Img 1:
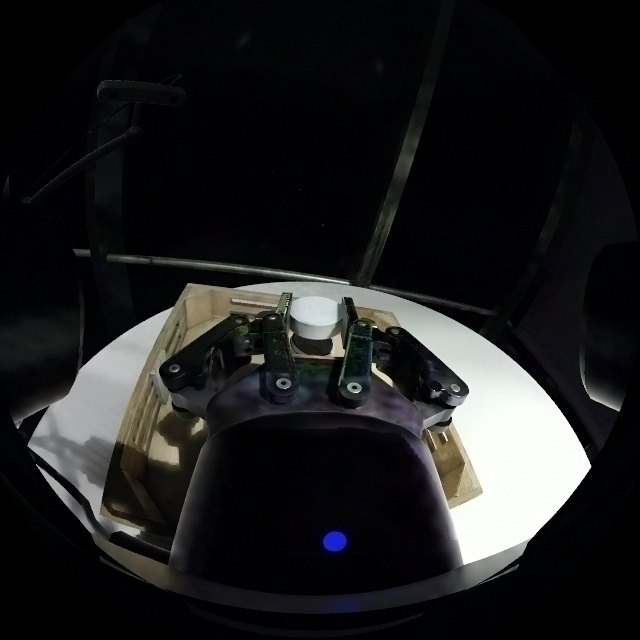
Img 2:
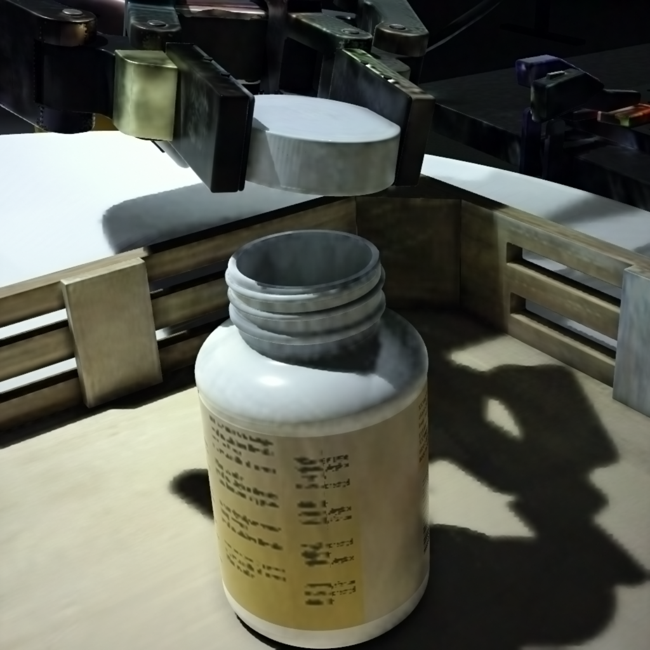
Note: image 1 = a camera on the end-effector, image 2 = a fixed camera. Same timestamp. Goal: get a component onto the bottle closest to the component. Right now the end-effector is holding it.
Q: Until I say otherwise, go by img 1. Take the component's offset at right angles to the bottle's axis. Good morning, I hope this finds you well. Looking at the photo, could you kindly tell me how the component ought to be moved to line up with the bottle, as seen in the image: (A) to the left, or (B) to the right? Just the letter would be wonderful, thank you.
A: B
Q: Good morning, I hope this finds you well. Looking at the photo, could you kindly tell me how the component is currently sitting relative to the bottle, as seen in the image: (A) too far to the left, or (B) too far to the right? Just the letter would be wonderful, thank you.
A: A
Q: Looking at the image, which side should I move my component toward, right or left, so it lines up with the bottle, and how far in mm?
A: Right, 3 mm
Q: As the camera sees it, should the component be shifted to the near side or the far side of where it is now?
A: the far side
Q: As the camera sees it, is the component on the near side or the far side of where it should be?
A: the near side
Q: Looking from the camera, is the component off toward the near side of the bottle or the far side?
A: Near side
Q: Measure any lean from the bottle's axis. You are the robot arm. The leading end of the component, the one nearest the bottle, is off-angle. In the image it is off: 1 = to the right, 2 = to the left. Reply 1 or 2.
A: 1
